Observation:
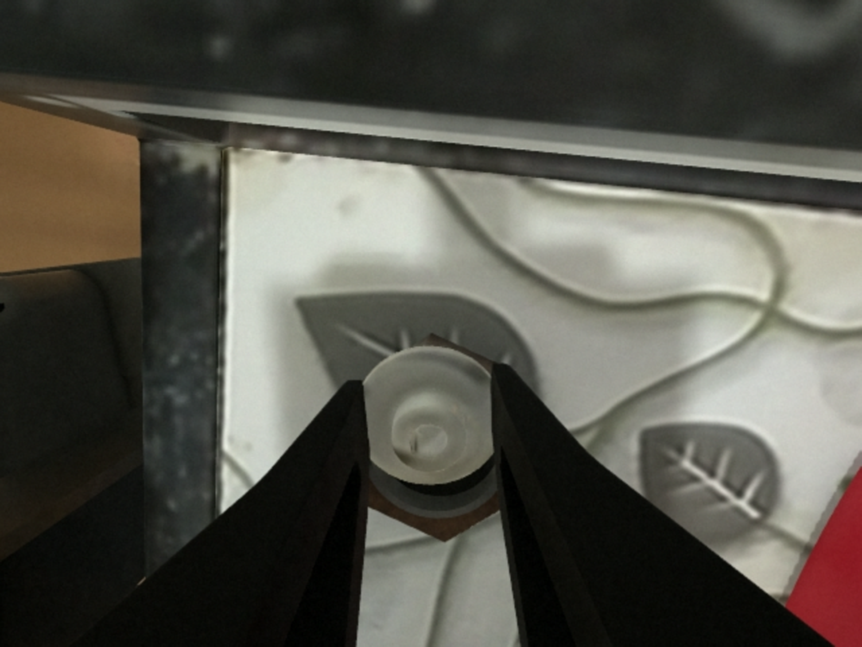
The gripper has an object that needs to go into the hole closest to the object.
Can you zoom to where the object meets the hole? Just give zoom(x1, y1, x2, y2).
zoom(180, 130, 620, 570)
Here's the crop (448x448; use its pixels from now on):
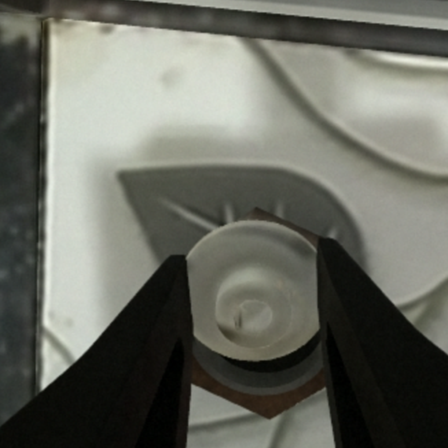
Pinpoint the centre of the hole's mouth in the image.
[259, 326]
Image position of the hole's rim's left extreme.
[193, 309]
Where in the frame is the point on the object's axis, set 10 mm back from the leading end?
[253, 314]
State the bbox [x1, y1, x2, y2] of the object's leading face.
[179, 218, 328, 350]
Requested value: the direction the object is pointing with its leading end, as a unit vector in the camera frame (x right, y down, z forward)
[0.01, -0.32, 0.95]
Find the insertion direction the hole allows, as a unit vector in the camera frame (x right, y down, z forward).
[0.10, -0.19, 0.98]
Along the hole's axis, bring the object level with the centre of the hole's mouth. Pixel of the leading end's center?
[259, 267]
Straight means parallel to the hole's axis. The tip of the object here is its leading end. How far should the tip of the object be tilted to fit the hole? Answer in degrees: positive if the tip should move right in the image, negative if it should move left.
+7°
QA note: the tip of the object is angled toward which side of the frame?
Left
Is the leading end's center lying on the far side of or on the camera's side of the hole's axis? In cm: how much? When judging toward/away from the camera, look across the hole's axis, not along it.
1.4 cm to the camera's side
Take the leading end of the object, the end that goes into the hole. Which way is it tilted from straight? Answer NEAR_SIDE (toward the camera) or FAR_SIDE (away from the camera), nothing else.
NEAR_SIDE
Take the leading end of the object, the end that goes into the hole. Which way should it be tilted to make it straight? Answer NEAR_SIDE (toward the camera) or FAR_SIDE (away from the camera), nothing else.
FAR_SIDE
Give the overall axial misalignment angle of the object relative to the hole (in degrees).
9
